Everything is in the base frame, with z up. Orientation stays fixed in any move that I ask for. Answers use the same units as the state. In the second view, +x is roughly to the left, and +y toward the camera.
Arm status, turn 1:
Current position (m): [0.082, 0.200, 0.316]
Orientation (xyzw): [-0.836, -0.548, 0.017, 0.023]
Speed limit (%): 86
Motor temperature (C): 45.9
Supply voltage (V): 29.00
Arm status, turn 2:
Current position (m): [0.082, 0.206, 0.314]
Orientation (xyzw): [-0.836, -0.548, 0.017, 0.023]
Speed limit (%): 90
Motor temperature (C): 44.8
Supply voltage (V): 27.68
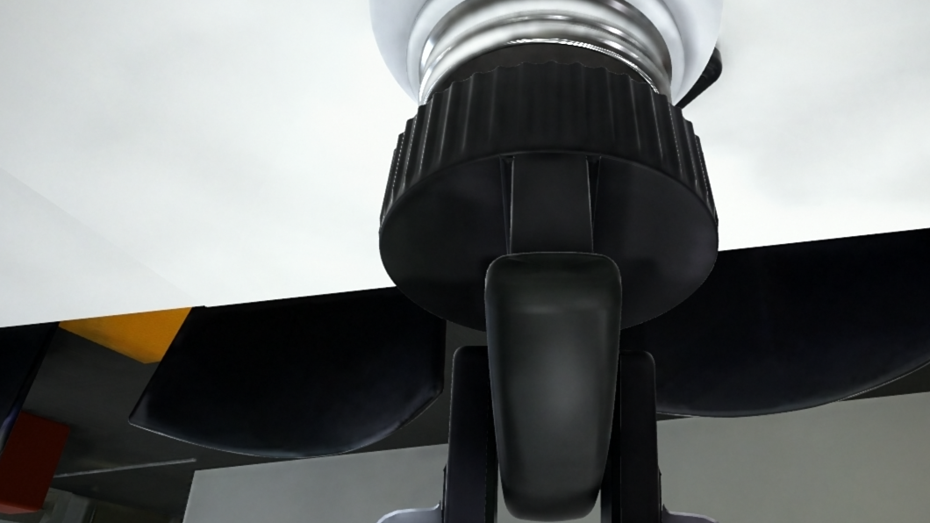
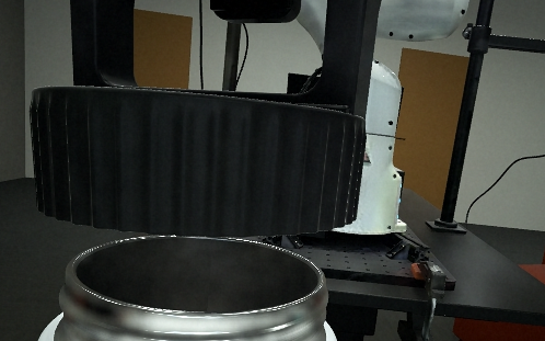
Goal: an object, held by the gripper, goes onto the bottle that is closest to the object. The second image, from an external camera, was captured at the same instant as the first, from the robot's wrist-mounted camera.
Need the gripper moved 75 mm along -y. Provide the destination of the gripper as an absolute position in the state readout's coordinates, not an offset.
[0.082, 0.131, 0.314]
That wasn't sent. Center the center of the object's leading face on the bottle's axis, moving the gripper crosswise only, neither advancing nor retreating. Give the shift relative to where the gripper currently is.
[0.000, 0.001, 0.000]
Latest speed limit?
90%
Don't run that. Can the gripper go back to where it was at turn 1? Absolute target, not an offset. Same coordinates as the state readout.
[0.082, 0.200, 0.316]
